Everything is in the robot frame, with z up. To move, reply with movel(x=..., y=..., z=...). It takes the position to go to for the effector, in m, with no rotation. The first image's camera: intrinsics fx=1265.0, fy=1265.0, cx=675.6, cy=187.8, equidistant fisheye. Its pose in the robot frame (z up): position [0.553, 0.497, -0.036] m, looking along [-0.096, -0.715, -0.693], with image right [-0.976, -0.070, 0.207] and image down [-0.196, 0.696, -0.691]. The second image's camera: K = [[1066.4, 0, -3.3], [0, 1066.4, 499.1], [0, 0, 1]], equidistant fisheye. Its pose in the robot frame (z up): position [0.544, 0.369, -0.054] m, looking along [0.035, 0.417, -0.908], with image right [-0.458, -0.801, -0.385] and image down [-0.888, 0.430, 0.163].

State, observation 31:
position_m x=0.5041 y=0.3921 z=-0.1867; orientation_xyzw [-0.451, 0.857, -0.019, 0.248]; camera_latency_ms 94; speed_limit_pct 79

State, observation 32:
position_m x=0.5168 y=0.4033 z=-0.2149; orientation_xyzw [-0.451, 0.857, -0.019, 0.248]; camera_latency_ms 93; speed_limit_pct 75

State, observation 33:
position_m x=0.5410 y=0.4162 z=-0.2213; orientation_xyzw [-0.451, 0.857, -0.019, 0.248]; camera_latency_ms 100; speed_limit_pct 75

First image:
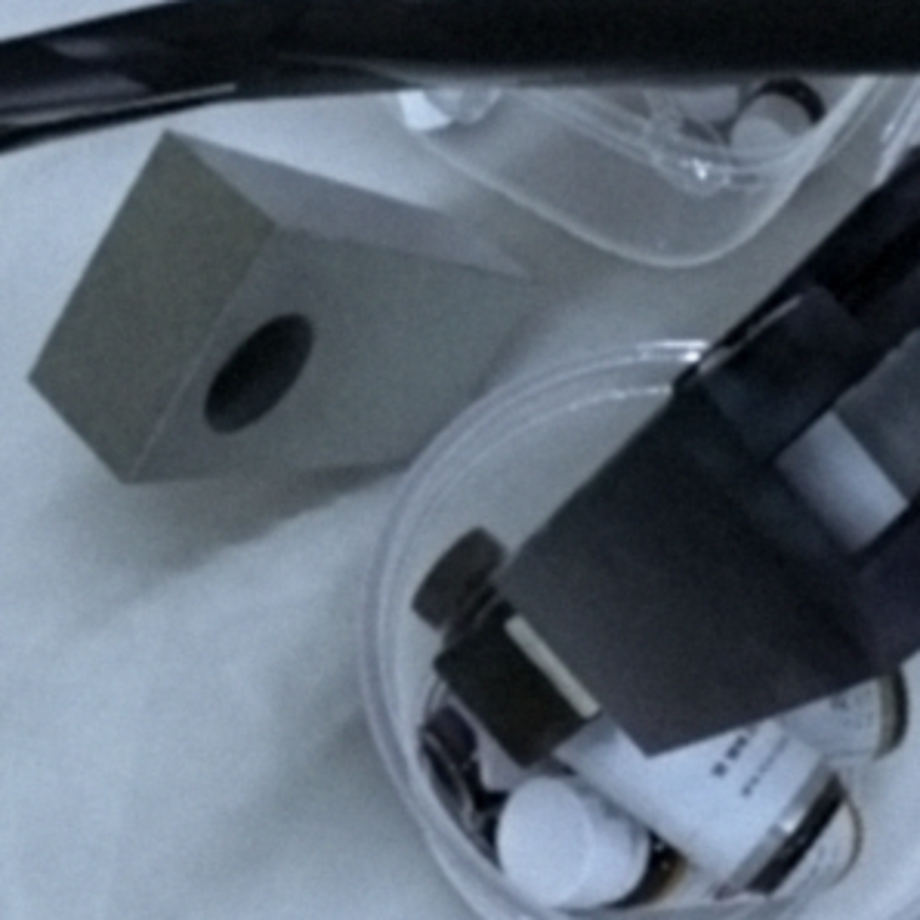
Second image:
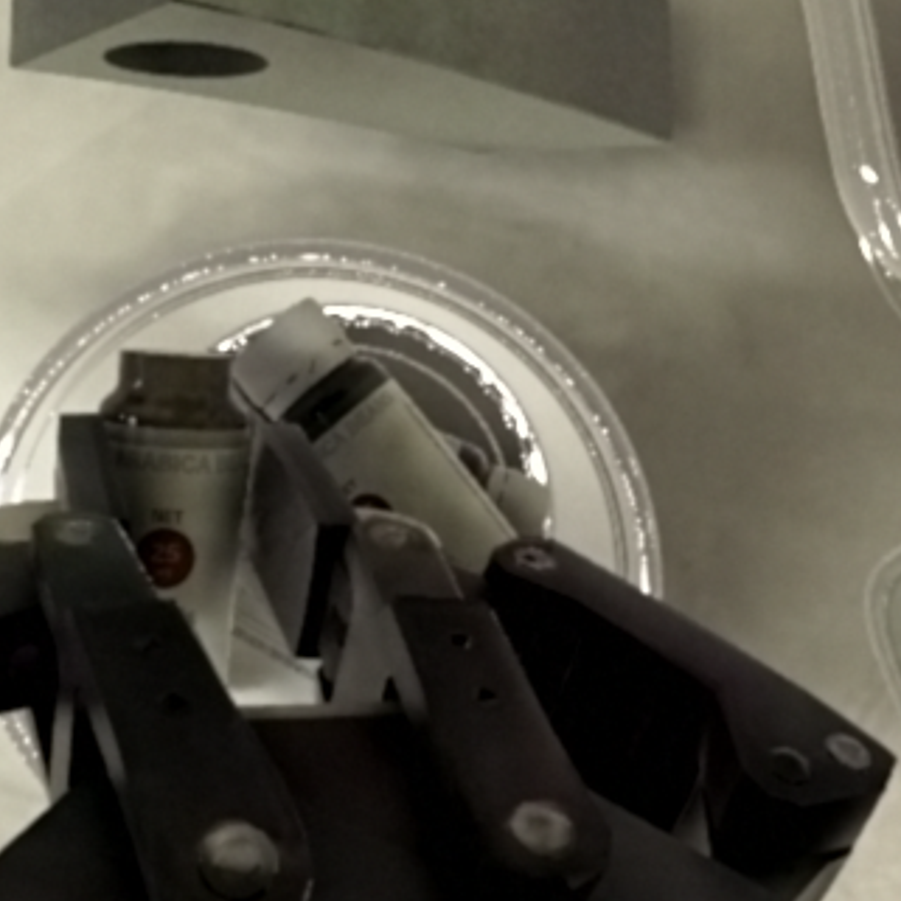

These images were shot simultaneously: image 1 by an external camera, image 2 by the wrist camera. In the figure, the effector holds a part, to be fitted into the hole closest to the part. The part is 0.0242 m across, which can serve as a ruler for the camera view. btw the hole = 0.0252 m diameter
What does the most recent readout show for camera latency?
100 ms
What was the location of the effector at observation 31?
x=0.5041 y=0.3921 z=-0.1867
